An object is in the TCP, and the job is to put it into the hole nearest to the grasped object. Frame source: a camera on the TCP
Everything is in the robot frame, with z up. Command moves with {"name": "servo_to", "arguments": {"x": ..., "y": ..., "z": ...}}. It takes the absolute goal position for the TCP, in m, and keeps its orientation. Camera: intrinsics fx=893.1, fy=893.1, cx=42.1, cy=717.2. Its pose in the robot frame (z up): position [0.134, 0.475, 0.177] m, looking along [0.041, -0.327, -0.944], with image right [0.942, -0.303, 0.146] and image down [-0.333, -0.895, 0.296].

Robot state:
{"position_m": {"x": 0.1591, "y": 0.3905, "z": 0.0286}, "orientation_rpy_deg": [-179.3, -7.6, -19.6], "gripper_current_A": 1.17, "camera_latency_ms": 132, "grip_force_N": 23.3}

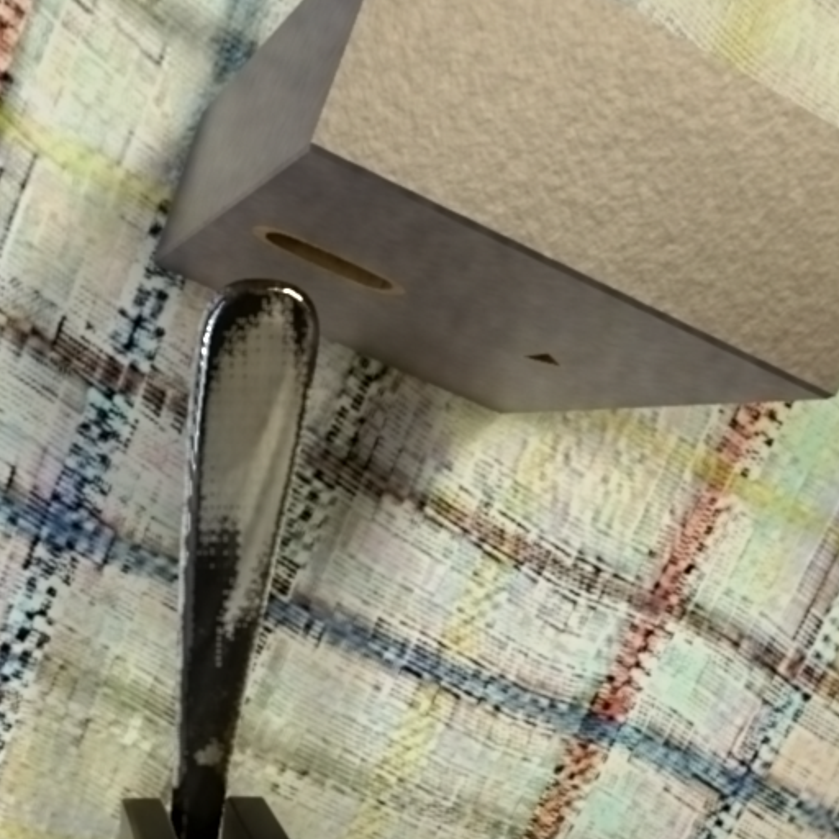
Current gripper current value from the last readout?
1.17 A
